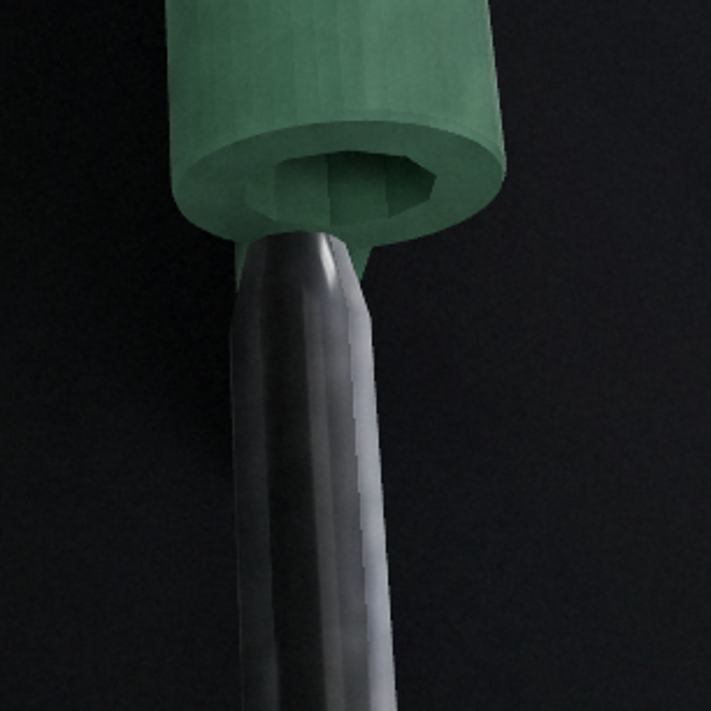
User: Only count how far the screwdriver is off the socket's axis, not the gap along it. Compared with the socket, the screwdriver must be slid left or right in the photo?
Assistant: Right
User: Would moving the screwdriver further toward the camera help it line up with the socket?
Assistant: No
